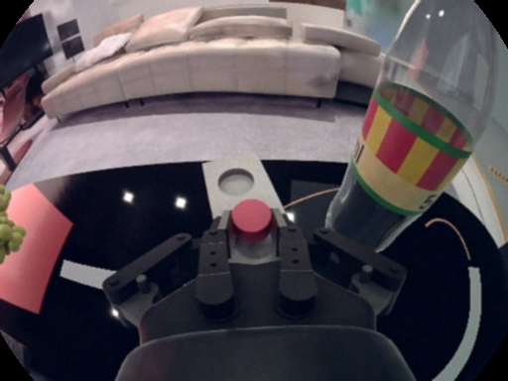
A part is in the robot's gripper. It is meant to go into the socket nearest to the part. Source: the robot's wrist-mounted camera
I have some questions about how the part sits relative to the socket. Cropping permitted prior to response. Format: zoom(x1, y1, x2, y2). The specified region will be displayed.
zoom(200, 190, 300, 290)
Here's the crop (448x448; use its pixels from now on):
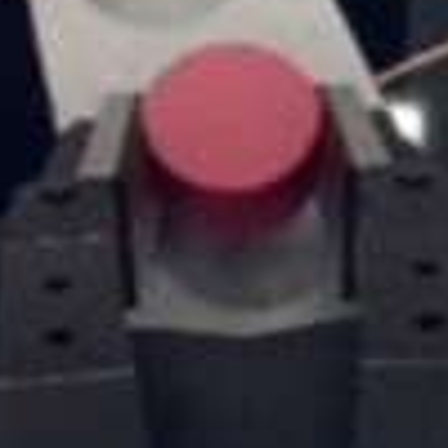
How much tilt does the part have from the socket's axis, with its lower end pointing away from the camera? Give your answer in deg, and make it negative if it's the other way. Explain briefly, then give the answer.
If it were straight, the part would be seen about 29° from end-on
It's seen about 28° from end-on
Its back end leans 29 - 28 = 1° nearer to the camera, so its lower end points further from the camera
So: 1
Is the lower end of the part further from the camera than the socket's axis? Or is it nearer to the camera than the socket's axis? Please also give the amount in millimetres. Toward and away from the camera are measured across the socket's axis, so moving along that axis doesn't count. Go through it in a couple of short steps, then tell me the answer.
Lower end at (233, 160), socket at (249, 217)
Gap along the axis ≈ 10.9 mm
Pushed straight in, it lands at (234, 188)
Its miss has a component of 29.0 px further from the camera
Scale that way ≈ 4.93 px/mm
Offset = 29.0 / 4.93 = 5.9 mm
So: 5.9 mm further
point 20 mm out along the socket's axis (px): (247, 163)
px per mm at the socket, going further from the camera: 5.0
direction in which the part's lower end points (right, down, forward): [0.01, 0.61, 0.79]
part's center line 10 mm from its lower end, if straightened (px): (231, 130)
